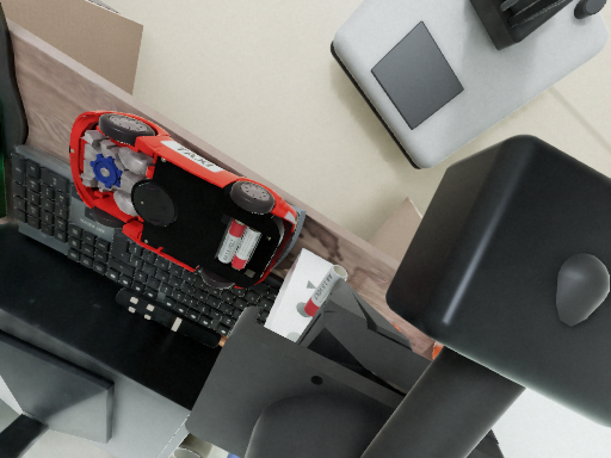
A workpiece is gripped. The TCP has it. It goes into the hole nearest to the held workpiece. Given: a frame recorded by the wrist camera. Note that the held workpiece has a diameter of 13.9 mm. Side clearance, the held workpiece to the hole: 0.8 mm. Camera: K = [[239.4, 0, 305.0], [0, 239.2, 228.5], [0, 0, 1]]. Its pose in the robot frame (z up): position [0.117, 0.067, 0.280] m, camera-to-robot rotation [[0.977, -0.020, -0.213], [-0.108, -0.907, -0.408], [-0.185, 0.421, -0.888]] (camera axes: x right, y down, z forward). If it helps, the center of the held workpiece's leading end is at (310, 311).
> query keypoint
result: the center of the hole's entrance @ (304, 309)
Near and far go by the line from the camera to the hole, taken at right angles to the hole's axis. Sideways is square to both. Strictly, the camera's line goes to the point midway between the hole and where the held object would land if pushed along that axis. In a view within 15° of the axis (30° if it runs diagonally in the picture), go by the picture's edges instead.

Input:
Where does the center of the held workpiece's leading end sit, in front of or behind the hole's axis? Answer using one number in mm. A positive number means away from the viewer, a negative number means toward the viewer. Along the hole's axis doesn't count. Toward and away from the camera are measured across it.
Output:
-1
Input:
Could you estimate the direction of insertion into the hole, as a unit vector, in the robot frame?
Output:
[-0.56, -0.83, 0.00]
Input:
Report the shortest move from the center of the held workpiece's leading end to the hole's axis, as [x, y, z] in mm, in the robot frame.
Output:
[-3.8, 2.6, -2.0]
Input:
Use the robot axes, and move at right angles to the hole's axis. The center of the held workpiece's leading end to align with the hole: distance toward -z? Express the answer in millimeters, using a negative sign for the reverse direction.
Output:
2
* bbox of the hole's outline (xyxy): [296, 302, 312, 317]
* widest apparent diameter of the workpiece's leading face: 16 px
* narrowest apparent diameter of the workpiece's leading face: 11 px
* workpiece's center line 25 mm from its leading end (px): (324, 292)
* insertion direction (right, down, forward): [-0.45, 0.76, 0.46]
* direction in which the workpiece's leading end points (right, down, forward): [-0.44, 0.77, 0.46]
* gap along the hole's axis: 3 mm
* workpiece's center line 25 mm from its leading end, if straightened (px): (324, 292)
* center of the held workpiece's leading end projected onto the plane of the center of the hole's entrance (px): (308, 313)
